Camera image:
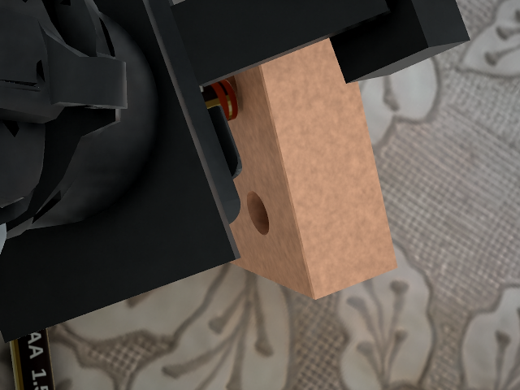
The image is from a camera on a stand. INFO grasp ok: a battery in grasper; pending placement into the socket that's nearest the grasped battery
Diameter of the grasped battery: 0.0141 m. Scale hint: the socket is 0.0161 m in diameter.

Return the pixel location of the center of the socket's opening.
(226, 82)
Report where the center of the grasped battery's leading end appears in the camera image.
(230, 98)
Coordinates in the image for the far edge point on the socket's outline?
(218, 84)
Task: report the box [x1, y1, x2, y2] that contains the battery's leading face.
[220, 77, 239, 118]
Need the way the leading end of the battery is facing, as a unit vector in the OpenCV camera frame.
[0.88, -0.31, 0.36]
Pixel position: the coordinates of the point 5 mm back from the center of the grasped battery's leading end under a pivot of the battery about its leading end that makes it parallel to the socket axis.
(216, 102)
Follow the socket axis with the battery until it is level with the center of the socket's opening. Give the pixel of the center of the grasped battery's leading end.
(234, 96)
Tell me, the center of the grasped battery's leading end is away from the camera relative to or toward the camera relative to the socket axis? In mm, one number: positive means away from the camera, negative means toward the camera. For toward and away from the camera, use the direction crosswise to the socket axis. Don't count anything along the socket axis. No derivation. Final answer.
-3.3
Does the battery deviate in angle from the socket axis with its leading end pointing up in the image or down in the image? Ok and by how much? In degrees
0 degrees
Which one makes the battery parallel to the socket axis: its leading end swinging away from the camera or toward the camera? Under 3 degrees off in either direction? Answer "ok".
ok
